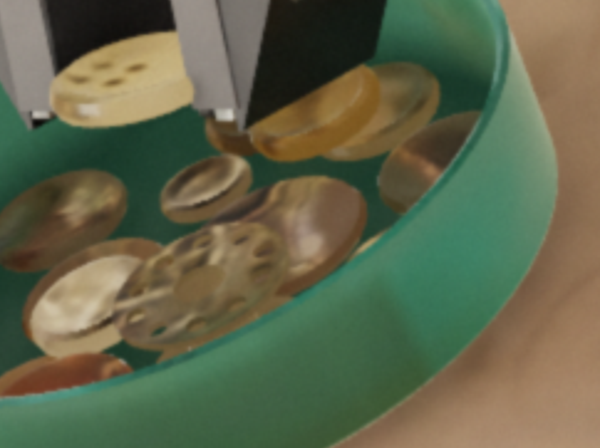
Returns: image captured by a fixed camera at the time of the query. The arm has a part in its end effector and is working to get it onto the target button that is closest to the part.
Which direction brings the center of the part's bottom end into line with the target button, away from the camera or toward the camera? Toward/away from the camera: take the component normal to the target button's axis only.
away
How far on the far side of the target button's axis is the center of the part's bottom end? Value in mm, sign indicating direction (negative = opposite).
-6.8
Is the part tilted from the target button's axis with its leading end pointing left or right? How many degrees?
8.9° left
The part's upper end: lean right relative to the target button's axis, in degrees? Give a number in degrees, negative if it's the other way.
8.9
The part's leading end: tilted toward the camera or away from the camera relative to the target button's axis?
toward
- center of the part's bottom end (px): (142, 96)
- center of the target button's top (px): (269, 234)
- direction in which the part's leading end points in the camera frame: [0.24, 0.90, 0.36]
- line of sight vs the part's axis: 69.8°
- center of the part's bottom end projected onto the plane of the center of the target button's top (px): (235, 285)
